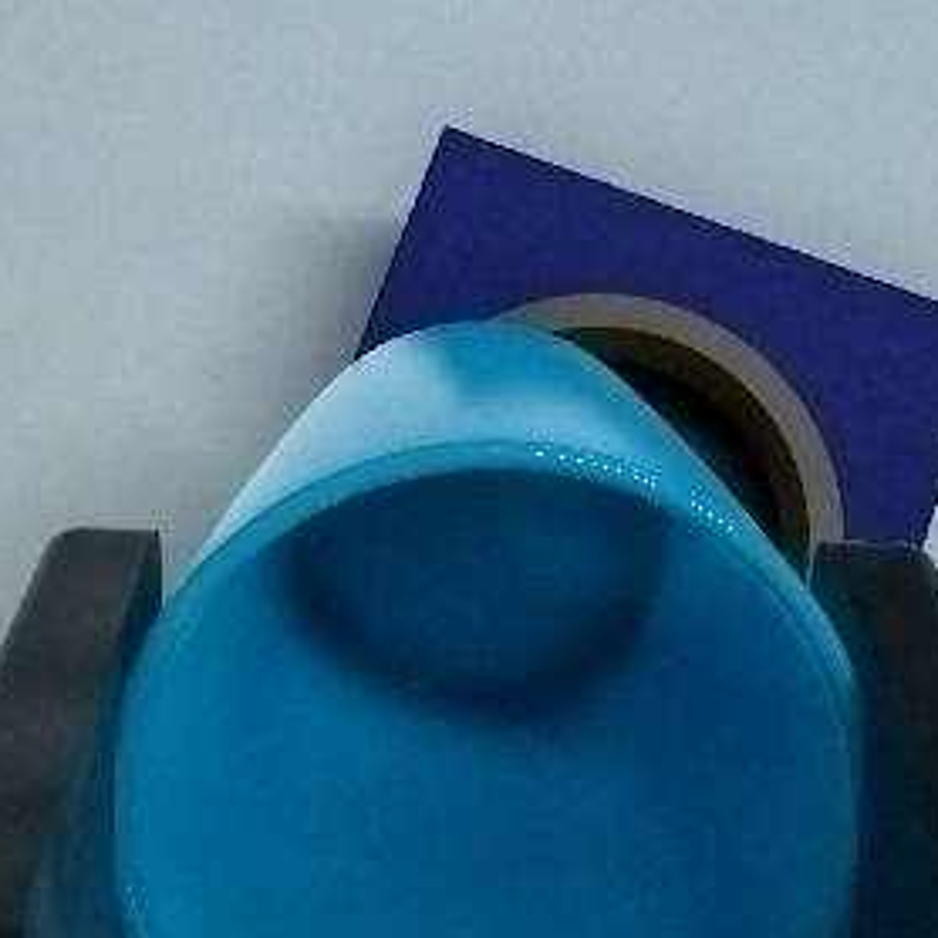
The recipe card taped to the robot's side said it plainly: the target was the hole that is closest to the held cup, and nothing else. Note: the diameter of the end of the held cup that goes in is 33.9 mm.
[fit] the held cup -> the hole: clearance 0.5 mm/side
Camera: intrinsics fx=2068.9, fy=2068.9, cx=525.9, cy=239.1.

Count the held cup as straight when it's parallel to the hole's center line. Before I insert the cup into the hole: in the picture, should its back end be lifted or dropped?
Lifted

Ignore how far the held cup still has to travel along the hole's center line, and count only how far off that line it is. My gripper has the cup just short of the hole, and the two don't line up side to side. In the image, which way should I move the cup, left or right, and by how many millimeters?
Right, 10.4 mm

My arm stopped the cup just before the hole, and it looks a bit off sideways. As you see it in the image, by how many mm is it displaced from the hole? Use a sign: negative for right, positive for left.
+10.4 mm
